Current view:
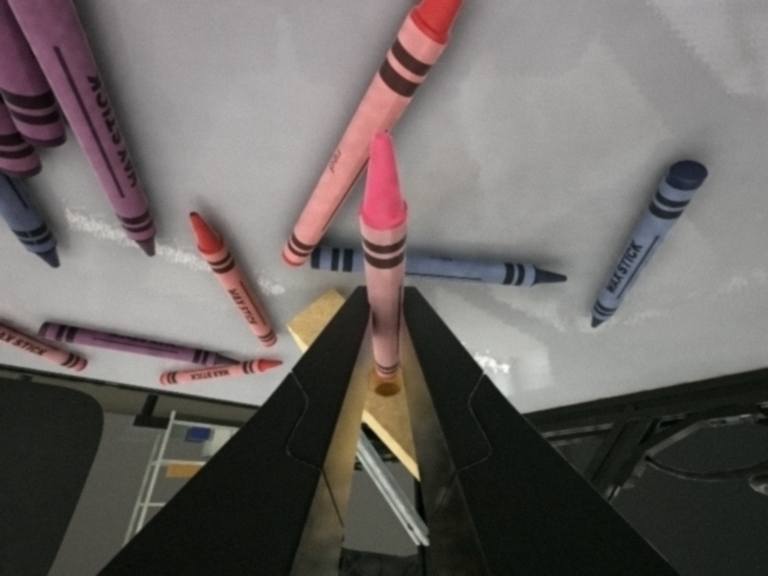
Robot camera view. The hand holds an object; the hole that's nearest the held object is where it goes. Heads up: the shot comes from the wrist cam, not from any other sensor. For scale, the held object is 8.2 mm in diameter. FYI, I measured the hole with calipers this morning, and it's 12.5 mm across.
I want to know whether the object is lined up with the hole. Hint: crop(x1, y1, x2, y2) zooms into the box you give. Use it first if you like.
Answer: crop(340, 330, 440, 430)
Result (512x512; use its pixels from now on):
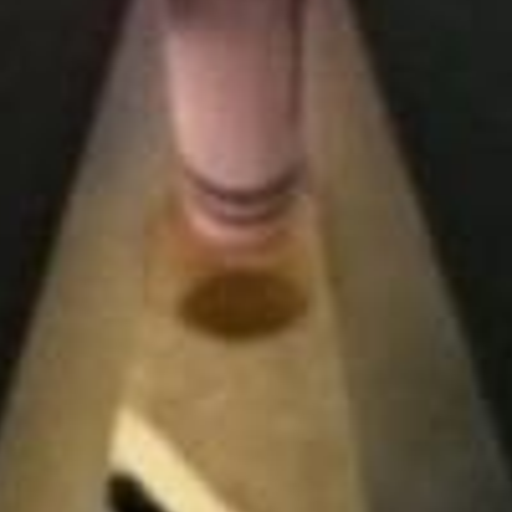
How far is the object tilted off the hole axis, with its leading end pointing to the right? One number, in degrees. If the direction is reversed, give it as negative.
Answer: -1
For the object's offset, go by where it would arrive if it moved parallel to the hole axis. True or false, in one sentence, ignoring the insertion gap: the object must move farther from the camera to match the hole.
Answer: False, it must not move farther from the camera.
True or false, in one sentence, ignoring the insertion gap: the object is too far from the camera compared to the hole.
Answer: True, it is too far from the camera.
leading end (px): (243, 201)
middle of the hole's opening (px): (239, 250)
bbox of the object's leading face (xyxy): [185, 146, 301, 258]
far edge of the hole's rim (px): (233, 161)
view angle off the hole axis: 17°
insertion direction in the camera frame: [0.03, 0.52, 0.85]
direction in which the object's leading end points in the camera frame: [0.02, 0.53, 0.85]
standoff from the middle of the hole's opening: 1.2 mm
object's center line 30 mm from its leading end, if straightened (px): (232, 24)
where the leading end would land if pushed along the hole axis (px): (244, 207)
